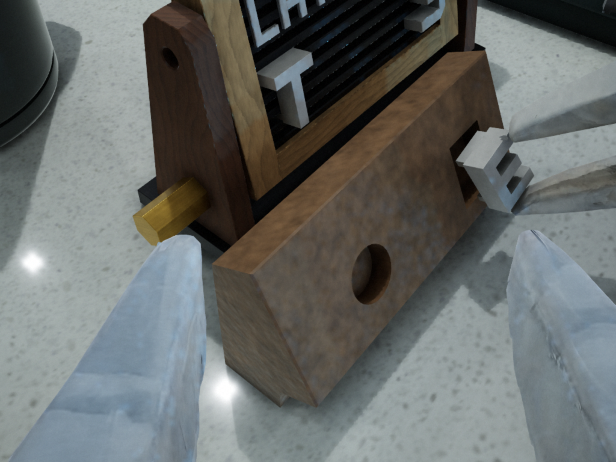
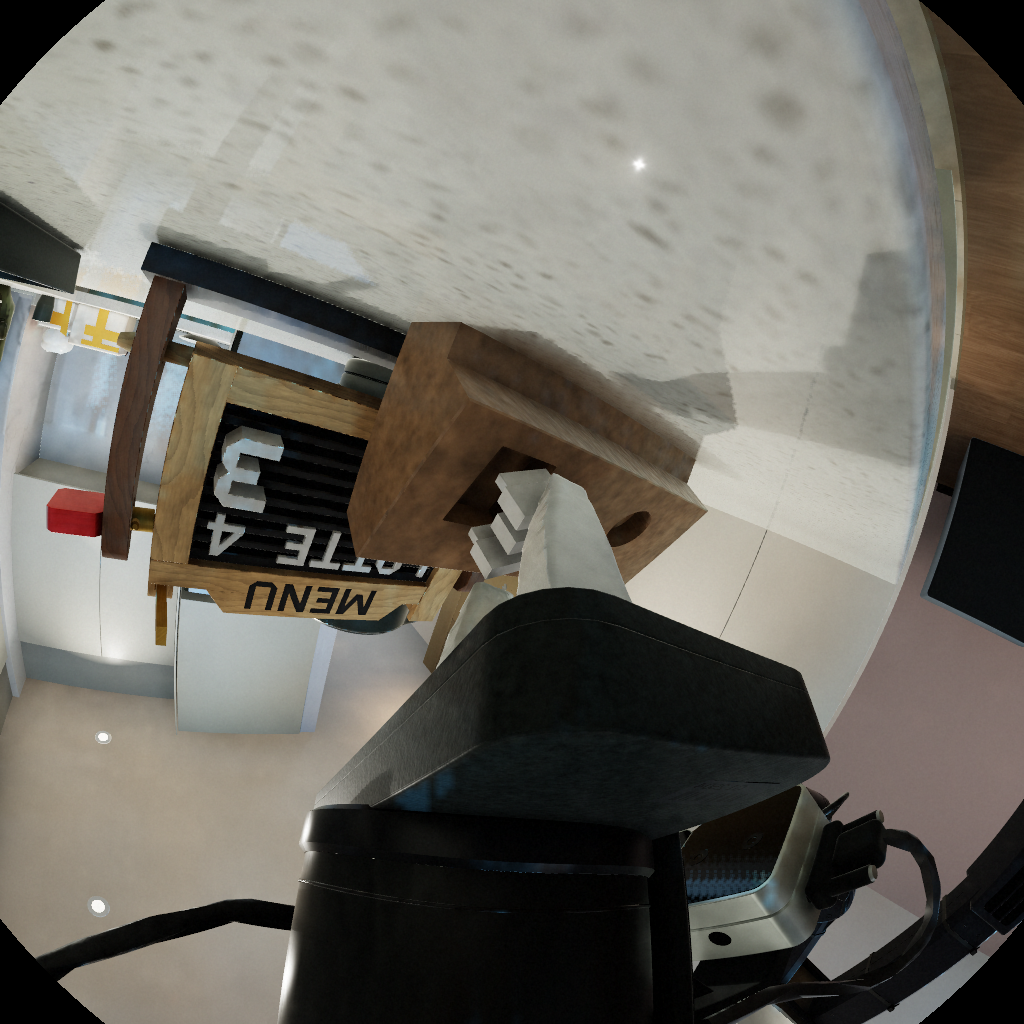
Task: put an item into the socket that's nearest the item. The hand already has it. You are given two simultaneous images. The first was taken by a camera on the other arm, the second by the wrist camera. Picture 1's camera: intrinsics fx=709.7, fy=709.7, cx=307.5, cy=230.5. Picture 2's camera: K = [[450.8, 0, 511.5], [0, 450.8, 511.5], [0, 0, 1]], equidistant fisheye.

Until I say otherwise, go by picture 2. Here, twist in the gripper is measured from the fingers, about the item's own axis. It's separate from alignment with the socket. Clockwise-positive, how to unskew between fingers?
+9°
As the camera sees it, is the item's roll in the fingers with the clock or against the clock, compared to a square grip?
against the clock
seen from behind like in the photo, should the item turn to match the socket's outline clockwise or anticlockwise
clockwise
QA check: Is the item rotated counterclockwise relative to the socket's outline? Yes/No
Yes
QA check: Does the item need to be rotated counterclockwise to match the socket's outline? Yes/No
No
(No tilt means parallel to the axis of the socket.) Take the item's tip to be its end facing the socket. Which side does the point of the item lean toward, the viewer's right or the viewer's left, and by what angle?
The viewer's left, 5°
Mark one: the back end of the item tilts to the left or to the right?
right
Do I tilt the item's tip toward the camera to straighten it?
No.
